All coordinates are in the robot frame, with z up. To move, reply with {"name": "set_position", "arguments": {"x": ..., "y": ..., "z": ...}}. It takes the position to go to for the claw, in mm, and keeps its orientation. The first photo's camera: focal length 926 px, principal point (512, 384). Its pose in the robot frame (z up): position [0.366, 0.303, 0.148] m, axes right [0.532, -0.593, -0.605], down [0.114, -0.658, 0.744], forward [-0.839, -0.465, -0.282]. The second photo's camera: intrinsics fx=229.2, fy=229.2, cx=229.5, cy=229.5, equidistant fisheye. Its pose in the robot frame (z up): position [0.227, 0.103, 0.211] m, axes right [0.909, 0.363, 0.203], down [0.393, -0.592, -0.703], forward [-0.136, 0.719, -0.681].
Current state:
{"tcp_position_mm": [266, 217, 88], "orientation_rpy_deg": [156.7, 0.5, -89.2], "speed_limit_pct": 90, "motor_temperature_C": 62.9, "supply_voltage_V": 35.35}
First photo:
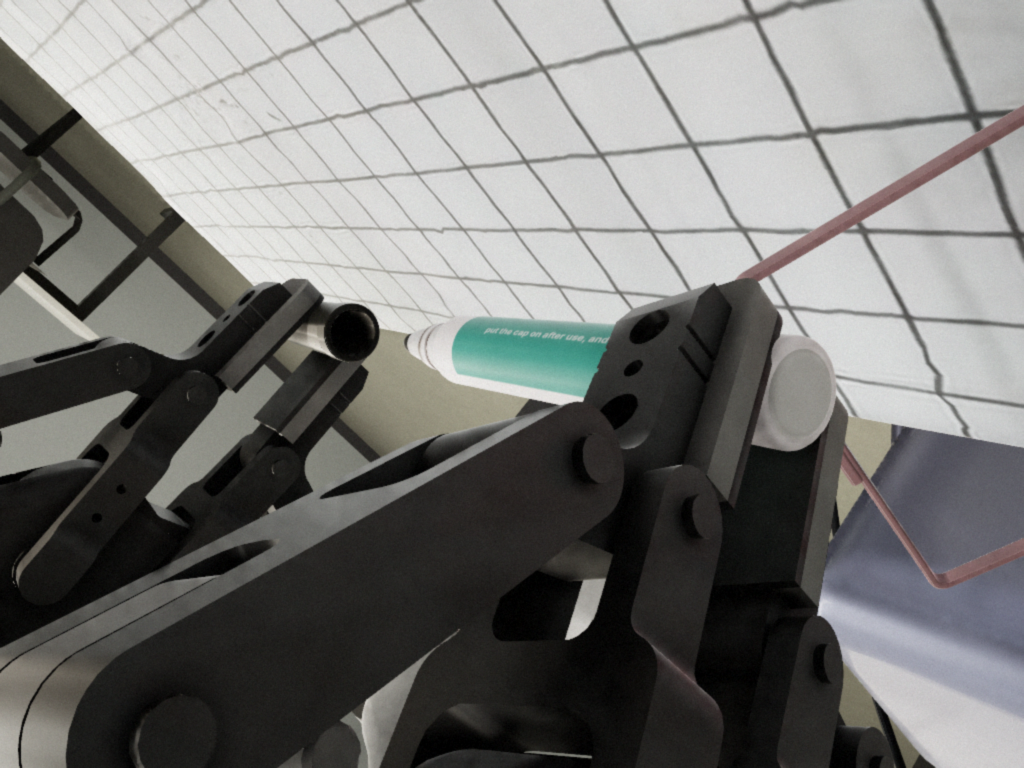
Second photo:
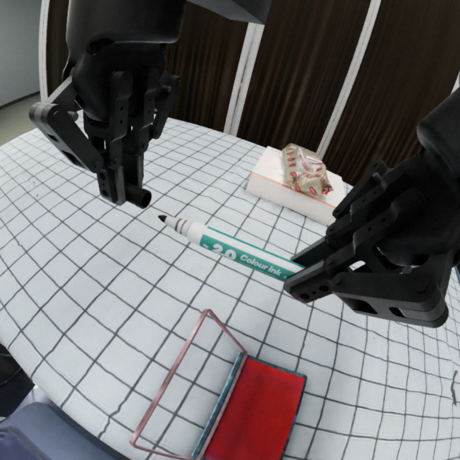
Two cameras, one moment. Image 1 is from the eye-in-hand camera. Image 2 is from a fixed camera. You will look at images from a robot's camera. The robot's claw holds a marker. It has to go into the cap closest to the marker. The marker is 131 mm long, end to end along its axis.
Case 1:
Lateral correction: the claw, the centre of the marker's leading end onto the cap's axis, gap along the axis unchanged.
{"name": "set_position", "arguments": {"x": 266, "y": 223, "z": 93}}
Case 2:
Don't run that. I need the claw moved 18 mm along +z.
{"name": "set_position", "arguments": {"x": 266, "y": 217, "z": 106}}
